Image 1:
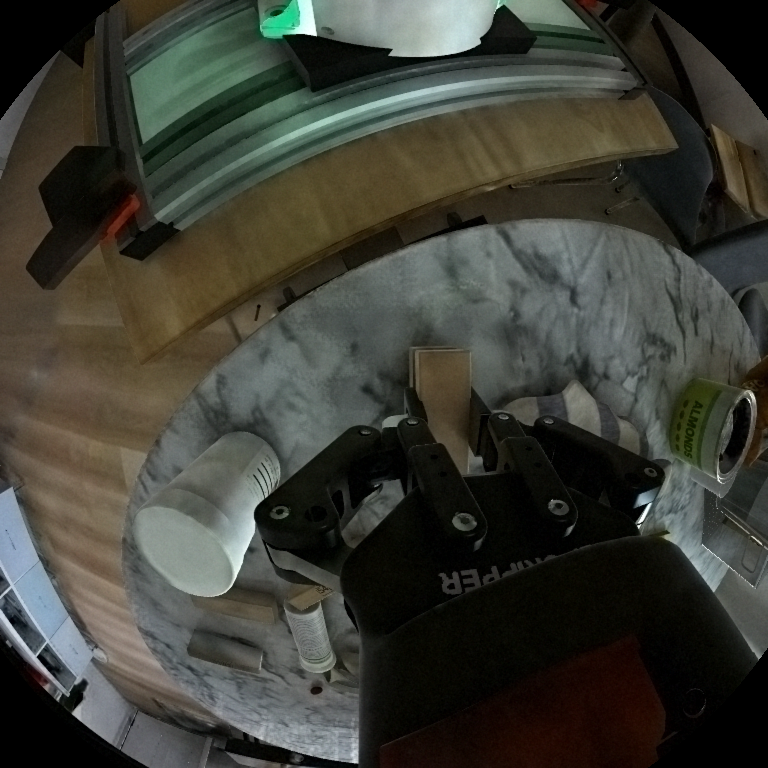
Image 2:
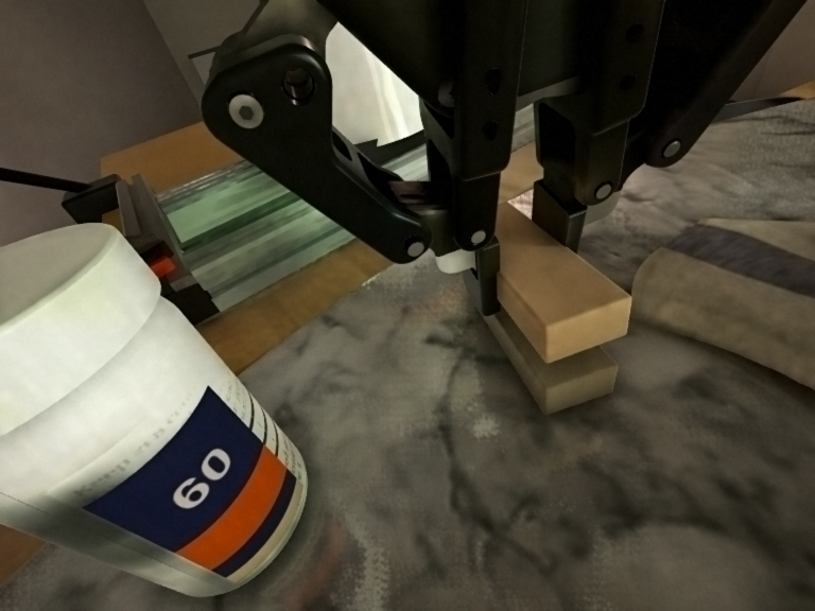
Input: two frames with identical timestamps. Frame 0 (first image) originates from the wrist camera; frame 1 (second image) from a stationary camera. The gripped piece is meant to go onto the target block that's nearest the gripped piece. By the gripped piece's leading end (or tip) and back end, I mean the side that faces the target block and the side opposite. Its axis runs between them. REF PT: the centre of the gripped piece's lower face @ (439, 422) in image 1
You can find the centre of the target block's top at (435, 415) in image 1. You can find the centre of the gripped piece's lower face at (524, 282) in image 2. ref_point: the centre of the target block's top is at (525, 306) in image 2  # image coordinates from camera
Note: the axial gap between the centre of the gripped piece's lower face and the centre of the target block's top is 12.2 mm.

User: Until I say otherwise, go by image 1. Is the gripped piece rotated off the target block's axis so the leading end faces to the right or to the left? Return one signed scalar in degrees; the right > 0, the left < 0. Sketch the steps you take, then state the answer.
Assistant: Leading end at (439, 422)
10 mm back along its center line: (443, 428)
If it were straight, that would be at (444, 428)
The difference has a component of 0.7 px to the left
At about 1.98 px/mm, that's 0.7 / 1.98 = 0.4 mm
Its back end leans asin(0.4 / 10) = 2° that way, so its leading end points to the right
Answer: 2
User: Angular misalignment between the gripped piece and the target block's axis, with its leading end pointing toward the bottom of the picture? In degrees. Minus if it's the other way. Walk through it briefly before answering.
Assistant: Leading end at (439, 422)
10 mm back along its center line: (443, 428)
If it were straight, that would be at (444, 428)
The difference has a component of 0.7 px toward the top of the picture
At about 1.95 px/mm, that's 0.7 / 1.95 = 0.4 mm
Its back end leans asin(0.4 / 10) = 2° that way, so its leading end points toward the bottom of the picture
Answer: 2
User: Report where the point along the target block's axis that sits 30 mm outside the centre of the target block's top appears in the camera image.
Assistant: (449, 433)
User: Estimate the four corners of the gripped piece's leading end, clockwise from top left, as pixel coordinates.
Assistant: (414, 350), (463, 349), (460, 485), (416, 489)
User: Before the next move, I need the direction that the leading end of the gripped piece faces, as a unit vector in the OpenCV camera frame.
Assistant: [-0.03, -0.15, 0.99]
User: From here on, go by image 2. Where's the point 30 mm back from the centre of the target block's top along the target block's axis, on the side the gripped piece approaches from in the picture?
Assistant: (524, 239)
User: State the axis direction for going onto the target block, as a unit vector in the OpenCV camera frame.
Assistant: [0.22, 0.74, 0.63]
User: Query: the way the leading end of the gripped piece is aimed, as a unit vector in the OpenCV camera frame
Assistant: [0.26, 0.75, 0.61]
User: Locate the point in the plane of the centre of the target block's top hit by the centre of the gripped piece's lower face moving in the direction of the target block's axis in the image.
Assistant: (524, 307)
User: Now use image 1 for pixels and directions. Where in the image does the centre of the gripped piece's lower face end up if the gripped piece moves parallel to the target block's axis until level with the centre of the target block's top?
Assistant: (434, 416)
